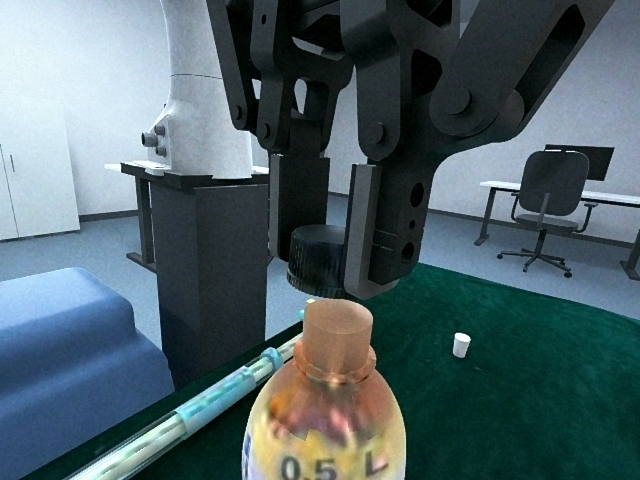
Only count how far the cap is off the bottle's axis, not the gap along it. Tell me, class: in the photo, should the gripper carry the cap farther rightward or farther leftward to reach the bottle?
It should carry it farther rightward.

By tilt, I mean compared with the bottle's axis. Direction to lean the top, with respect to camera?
Toward the camera.

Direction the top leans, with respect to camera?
Away from the camera.

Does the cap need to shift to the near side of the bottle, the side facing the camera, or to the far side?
near
